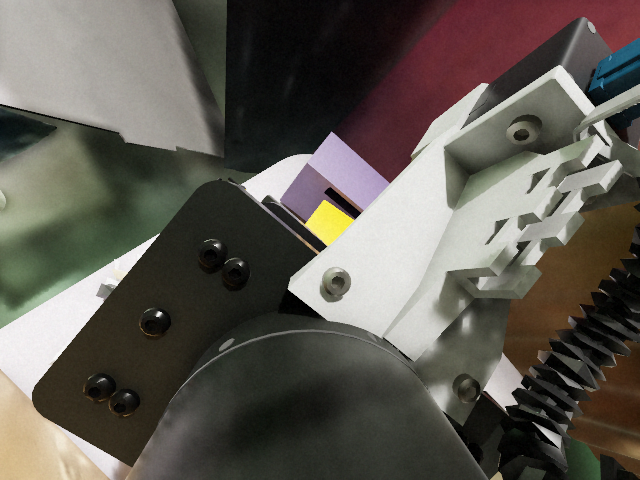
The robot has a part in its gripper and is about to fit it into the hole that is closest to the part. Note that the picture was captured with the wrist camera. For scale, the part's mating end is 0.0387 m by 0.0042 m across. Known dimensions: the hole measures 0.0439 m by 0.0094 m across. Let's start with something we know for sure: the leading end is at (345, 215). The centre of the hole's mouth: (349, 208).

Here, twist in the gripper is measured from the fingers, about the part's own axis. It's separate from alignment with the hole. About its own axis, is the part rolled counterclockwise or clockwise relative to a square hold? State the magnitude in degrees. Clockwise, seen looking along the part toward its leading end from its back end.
Counterclockwise, 12°
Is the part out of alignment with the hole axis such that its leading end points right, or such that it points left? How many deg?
Right, 3°
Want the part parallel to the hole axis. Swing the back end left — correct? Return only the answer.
No
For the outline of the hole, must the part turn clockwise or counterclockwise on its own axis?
Clockwise
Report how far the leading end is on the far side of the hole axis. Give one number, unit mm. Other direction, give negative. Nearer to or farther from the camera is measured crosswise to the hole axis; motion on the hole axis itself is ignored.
0.3
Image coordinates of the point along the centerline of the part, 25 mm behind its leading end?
(328, 239)
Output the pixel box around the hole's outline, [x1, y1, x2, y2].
[323, 186, 374, 228]
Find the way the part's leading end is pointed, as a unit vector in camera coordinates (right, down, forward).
[0.50, -0.71, 0.50]
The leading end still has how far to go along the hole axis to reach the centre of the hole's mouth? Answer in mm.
7.2 mm
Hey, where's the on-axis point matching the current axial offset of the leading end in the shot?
(345, 215)
